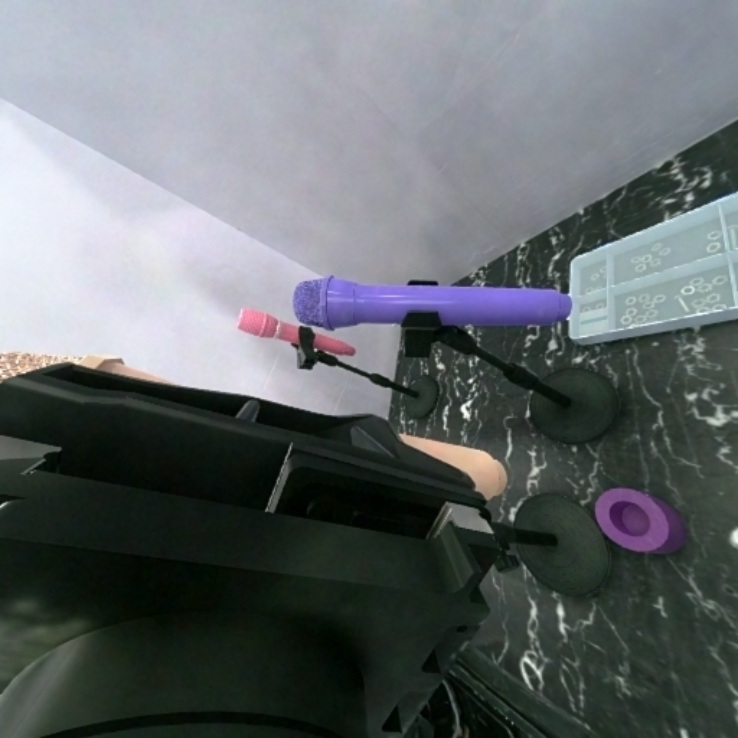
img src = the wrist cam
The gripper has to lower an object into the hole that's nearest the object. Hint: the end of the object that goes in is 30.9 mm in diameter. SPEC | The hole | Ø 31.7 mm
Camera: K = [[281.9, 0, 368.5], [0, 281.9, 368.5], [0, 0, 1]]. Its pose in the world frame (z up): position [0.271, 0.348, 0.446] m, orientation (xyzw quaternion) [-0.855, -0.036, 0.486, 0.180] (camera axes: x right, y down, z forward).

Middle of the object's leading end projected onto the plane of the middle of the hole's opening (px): (628, 513)

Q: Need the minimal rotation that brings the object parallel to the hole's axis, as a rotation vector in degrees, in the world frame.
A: [-5, 7, 0]

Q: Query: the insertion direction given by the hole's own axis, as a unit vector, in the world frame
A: [0.00, 0.00, -1.00]
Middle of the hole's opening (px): (628, 518)

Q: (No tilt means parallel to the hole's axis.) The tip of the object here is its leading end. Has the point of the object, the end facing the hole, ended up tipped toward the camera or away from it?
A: Toward the camera

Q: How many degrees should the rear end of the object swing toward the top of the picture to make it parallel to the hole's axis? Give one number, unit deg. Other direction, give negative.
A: 5

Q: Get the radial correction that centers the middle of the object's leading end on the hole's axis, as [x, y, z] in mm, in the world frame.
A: [0.2, -4.6, 0.0]

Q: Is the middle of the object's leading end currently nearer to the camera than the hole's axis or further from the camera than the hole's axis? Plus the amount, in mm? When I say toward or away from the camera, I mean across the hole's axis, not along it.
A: 0 mm
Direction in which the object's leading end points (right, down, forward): [0.89, 0.24, 0.38]

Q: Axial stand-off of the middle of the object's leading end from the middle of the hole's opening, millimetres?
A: Can't tell exactly at this size: about 211 to 254 mm. A closer look would settle it.
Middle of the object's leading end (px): (493, 477)
